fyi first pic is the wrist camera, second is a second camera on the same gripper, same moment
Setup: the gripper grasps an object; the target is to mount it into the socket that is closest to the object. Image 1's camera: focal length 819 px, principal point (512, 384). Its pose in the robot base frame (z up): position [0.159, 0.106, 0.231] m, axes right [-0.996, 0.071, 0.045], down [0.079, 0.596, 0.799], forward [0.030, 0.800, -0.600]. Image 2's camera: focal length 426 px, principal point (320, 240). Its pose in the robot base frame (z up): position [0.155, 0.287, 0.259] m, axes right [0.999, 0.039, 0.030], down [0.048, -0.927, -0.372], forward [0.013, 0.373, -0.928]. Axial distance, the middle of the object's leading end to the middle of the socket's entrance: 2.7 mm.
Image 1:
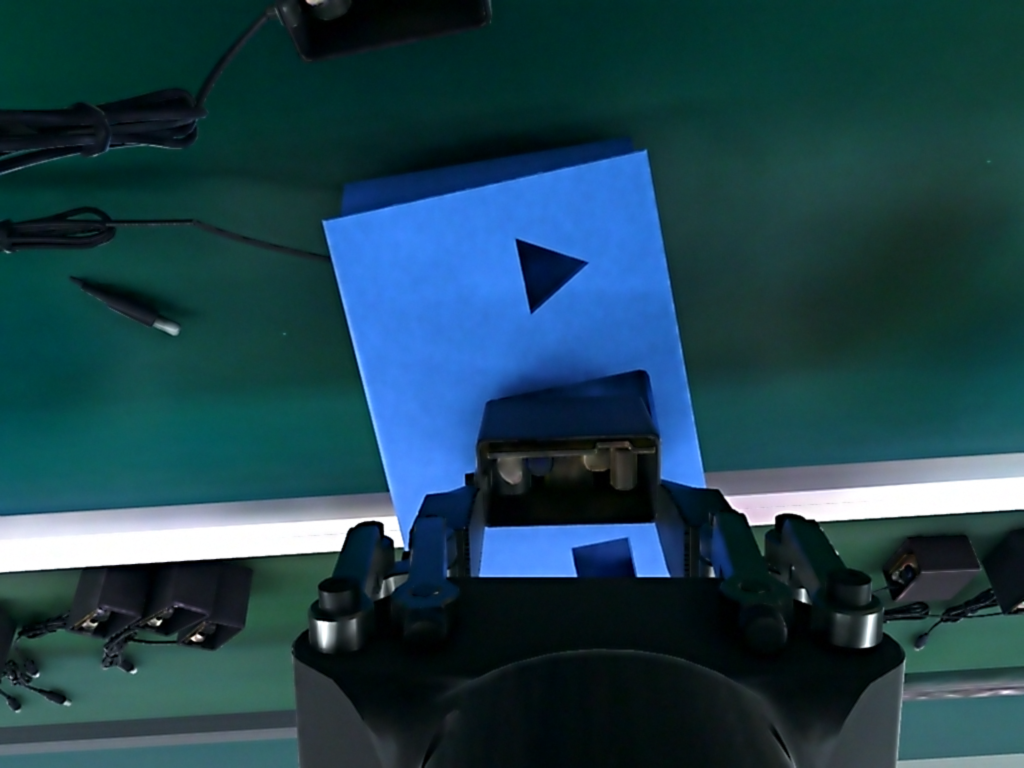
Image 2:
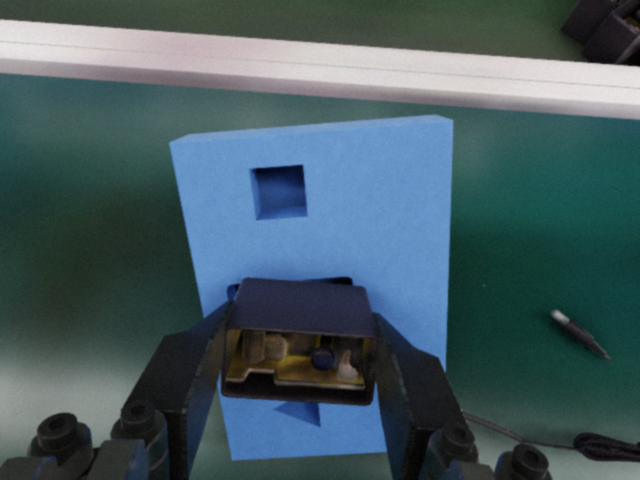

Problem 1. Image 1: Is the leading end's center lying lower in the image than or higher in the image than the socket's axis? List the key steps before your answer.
Leading end at (564, 435), socket at (576, 426)
Gap along the axis ≈ 2.7 mm
Pushed straight in, it lands at (564, 433)
Its miss has a component of 7.6 px down in the image
Scale that way ≈ 3.05 px/mm
Offset = 7.6 / 3.05 = 2.5 mm
=> Lower
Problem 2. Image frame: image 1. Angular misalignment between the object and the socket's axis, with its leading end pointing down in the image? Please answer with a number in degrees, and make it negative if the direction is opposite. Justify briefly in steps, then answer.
Leading end at (564, 435)
30 mm back along its center line: (567, 469)
If it were straight, that would be at (569, 462)
The difference has a component of 6.6 px down in the image
At about 3.44 px/mm, that's 6.6 / 3.44 = 1.9 mm
Its back end leans asin(1.9 / 30) = 4° that way, so its leading end points up in the image
=> -4
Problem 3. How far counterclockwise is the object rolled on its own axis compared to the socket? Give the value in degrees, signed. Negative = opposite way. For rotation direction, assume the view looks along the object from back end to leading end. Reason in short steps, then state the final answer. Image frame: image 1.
Across its leading end, its midline runs from (486, 438) to (643, 433)
Matched to the socket, that would run from (488, 450) to (642, 420)
So it's rolled about 10° clockwise
=> -10
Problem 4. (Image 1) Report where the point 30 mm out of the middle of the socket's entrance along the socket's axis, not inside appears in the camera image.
(582, 451)
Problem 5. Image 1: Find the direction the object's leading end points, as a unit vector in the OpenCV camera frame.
[0.03, -0.25, 0.97]
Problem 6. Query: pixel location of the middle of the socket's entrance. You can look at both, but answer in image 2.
(292, 311)
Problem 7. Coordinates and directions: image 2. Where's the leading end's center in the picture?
(302, 310)
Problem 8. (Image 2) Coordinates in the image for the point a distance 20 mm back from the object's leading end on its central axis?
(301, 335)
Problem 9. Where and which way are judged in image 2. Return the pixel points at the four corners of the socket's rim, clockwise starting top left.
(225, 284), (353, 276), (356, 335), (235, 343)
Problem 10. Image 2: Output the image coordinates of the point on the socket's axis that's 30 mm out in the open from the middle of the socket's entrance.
(286, 355)
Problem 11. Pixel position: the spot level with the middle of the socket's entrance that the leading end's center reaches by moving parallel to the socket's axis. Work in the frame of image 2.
(302, 306)
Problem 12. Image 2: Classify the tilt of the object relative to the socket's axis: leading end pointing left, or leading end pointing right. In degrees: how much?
1° left
